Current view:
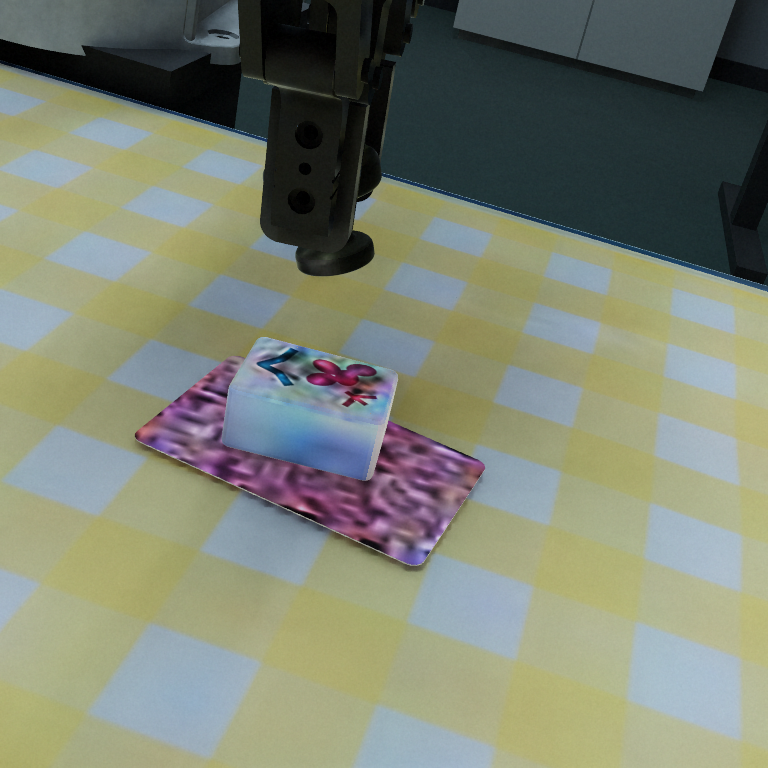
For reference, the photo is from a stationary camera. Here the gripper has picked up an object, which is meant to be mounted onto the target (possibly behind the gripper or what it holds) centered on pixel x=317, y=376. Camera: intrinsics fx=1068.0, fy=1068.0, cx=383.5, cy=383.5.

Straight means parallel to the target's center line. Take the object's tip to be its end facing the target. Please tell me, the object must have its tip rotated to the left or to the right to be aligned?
To the left.
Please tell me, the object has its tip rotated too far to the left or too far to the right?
Too far to the right.
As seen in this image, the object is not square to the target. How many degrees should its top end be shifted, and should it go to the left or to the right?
19 degrees, to the right
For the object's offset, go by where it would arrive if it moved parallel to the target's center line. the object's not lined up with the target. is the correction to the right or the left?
to the right
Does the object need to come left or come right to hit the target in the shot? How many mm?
Right, 1 mm
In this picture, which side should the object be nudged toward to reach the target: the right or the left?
It should be nudged toward the right.
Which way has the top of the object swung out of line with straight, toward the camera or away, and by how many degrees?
Away from the camera, 2°
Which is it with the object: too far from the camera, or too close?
Too far from the camera, 8 mm.
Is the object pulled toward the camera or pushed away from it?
pushed
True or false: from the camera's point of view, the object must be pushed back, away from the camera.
False
